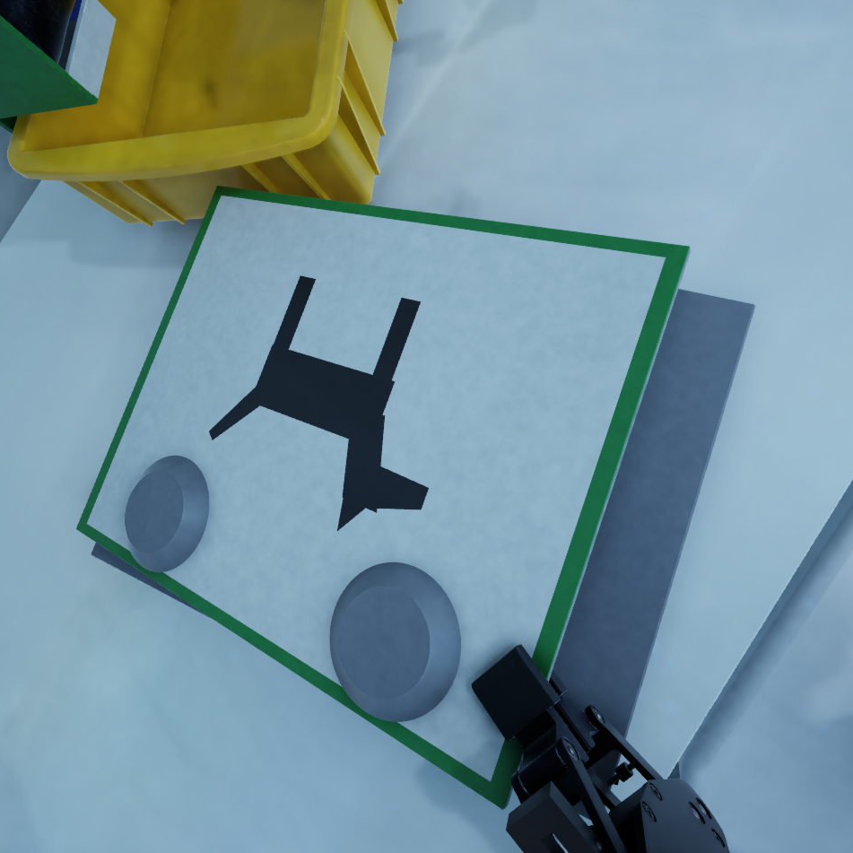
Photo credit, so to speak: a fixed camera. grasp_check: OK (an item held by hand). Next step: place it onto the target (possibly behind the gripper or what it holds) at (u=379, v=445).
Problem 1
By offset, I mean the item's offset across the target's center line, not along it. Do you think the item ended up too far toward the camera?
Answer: No
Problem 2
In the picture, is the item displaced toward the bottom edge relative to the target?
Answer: No
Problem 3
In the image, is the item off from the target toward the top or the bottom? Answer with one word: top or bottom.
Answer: top
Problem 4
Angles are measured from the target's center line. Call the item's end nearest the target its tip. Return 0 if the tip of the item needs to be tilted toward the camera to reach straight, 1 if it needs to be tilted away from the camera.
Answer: 1
